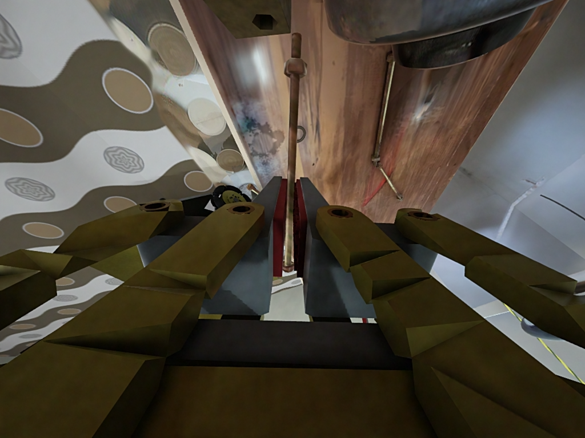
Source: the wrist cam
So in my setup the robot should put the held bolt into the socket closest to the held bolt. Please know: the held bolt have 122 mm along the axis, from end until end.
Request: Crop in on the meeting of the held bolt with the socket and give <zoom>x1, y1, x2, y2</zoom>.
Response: <zoom>200, 0, 370, 170</zoom>
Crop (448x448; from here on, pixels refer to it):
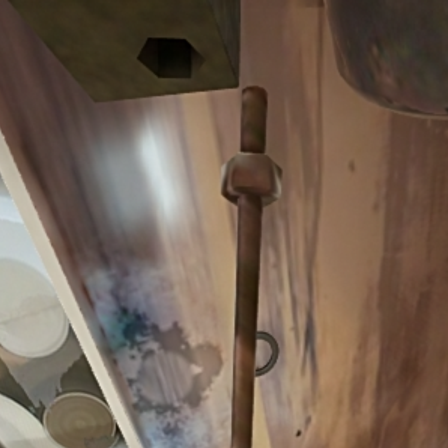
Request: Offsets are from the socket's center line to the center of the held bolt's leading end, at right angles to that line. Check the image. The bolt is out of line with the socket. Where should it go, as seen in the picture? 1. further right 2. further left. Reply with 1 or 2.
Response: 2
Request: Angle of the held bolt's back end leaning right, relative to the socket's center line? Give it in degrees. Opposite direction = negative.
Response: -1
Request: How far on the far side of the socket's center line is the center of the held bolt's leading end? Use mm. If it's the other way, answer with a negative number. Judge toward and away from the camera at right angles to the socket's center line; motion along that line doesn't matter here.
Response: -1.7
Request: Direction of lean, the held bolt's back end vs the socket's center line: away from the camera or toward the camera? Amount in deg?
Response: 0°
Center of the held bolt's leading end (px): (254, 94)
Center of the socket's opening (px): (171, 59)
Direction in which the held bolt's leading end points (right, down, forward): [0.04, -0.95, -0.32]
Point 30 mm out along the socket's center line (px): (175, 264)
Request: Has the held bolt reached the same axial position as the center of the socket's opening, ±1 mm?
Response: No
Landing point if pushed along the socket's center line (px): (255, 58)
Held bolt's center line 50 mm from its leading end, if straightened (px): (247, 405)
